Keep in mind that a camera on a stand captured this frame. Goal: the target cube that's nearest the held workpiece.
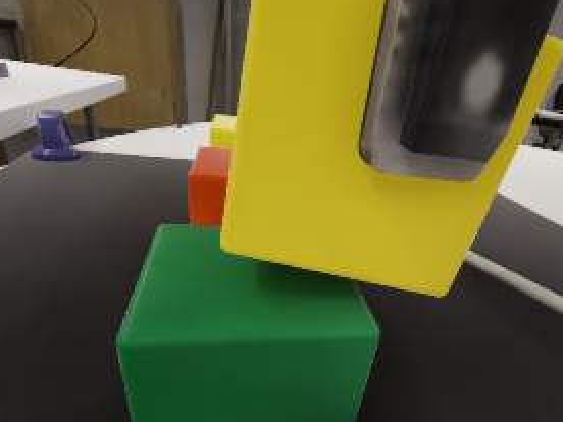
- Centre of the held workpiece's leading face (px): (332, 233)
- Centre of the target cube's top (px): (254, 268)
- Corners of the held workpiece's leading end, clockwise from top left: (252, 186), (400, 222), (447, 301), (217, 253)
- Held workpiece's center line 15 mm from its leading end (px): (348, 179)
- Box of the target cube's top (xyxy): [111, 221, 385, 341]
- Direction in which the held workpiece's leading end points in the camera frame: [-0.26, 0.85, 0.47]
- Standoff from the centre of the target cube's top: 0.61 cm
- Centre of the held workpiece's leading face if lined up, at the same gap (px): (255, 245)
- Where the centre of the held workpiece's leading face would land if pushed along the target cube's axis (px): (329, 253)

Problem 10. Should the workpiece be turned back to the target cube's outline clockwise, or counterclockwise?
counterclockwise

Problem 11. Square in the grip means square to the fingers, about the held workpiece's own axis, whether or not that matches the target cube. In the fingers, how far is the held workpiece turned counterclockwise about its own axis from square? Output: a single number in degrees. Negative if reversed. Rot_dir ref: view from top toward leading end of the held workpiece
-11.4

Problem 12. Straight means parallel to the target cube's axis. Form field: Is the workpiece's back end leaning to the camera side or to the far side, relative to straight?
The back end leans 2.1° to the far side.

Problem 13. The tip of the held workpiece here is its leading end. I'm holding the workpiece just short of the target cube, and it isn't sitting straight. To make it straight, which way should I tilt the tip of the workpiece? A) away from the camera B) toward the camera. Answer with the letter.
A

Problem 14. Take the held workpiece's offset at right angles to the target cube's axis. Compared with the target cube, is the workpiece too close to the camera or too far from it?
Too far

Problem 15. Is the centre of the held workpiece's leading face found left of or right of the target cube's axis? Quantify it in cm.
1.87 cm right

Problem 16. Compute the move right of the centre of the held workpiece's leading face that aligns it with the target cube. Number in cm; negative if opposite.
-1.87

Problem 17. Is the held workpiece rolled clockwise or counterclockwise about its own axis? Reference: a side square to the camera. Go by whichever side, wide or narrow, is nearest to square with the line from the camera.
Counterclockwise
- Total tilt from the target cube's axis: 6.6 degrees
